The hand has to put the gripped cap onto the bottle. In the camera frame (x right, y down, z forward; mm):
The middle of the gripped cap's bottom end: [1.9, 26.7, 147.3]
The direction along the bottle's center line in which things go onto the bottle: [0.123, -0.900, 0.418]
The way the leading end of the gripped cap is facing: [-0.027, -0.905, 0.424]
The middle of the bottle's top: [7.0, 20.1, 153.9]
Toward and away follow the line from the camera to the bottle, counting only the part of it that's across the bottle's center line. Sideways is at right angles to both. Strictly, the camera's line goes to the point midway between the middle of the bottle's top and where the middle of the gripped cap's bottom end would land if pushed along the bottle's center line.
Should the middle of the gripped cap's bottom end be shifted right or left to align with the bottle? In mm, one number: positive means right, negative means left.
4.0

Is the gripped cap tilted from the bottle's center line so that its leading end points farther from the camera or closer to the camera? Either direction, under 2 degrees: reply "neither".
neither

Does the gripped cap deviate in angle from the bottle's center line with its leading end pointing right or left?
Left

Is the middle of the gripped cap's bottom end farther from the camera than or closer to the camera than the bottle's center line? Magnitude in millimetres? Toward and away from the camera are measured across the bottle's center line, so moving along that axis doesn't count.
Closer, 3.2 mm
